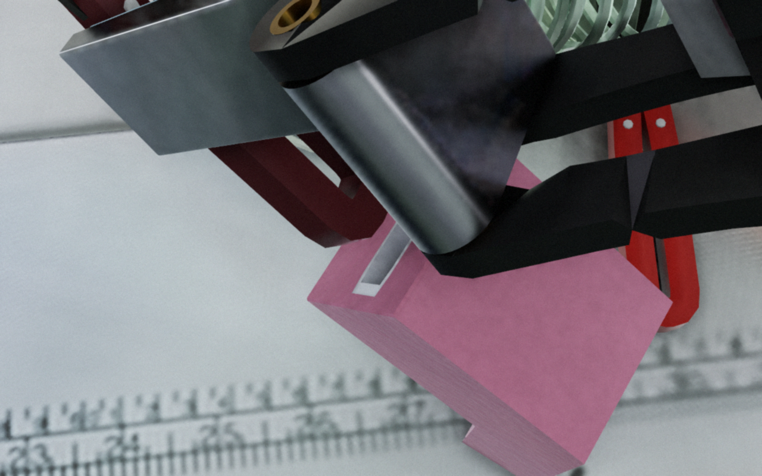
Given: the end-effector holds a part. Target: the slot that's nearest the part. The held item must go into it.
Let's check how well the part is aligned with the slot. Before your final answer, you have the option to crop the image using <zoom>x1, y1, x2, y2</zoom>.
<zoom>250, 100, 550, 400</zoom>
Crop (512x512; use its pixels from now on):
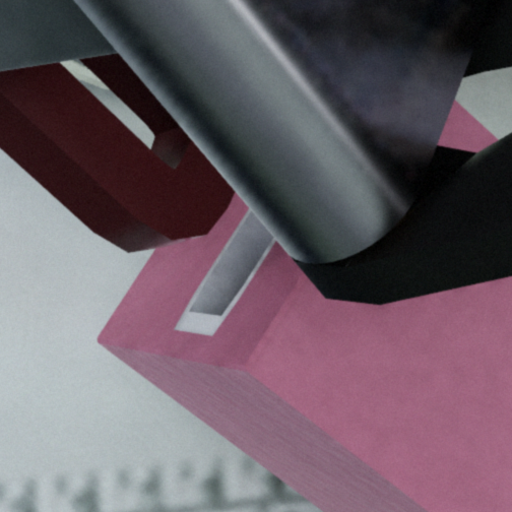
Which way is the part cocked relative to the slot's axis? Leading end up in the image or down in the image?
Down
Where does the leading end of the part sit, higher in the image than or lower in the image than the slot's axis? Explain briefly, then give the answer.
Leading end at (213, 198), slot at (262, 223)
Gap along the axis ≈ 6.9 mm
Pushed straight in, it lands at (256, 234)
Its miss has a component of 12.0 px down in the image
Scale that way ≈ 8.73 px/mm
Offset = 12.0 / 8.73 = 1.4 mm
Final answer: Lower
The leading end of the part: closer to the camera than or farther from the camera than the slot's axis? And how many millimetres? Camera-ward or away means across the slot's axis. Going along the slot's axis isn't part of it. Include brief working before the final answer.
Leading end at (213, 198), slot at (262, 223)
Gap along the axis ≈ 6.9 mm
Pushed straight in, it lands at (256, 234)
Its miss has a component of 2.6 px closer to the camera
Scale that way ≈ 3.46 px/mm
Offset = 2.6 / 3.46 = 0.8 mm
Final answer: 0.8 mm closer
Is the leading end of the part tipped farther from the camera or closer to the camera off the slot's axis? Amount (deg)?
5° farther
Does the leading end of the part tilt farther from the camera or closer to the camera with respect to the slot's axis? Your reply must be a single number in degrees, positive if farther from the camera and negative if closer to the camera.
5
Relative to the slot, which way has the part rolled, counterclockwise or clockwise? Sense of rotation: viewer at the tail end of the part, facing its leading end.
Counterclockwise
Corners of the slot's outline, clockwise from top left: (298, 137), (338, 135), (223, 316), (186, 311)
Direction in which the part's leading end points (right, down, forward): [0.64, 0.61, 0.46]
